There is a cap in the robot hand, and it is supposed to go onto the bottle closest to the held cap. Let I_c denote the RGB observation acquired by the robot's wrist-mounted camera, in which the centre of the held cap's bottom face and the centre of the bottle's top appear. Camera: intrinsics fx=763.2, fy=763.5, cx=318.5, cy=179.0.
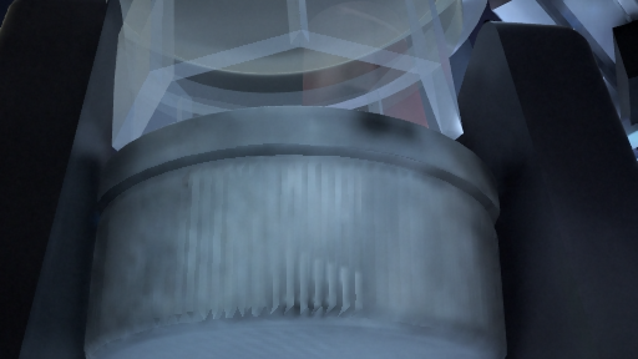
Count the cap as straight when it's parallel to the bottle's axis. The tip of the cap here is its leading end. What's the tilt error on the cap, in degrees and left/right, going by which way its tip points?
4° right
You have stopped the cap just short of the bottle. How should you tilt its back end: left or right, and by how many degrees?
Right, 4°
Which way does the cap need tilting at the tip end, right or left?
Left
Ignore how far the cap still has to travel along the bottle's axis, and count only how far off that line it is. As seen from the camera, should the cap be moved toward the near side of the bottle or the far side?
near
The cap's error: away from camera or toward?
Away from the camera.
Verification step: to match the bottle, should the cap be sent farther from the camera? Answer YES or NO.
NO
